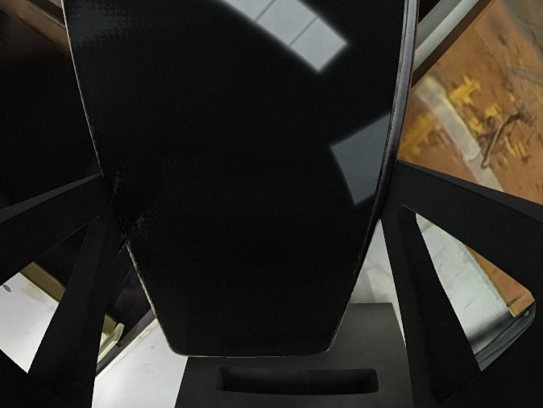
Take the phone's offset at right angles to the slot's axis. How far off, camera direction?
13 mm too far from the camera.
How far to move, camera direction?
13 mm toward the camera.
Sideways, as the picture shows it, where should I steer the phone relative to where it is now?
Further right
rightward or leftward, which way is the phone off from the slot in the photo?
leftward
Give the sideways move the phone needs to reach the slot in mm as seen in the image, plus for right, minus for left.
+24 mm
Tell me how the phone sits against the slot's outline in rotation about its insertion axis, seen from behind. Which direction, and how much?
Counterclockwise, 5 degrees
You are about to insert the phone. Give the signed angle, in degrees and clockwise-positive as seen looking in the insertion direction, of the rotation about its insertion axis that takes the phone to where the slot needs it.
+5°
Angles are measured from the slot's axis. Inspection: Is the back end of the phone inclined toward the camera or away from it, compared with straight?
The back end is inclined 9° toward the camera.
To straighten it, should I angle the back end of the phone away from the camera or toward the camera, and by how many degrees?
Away from the camera, 9 degrees
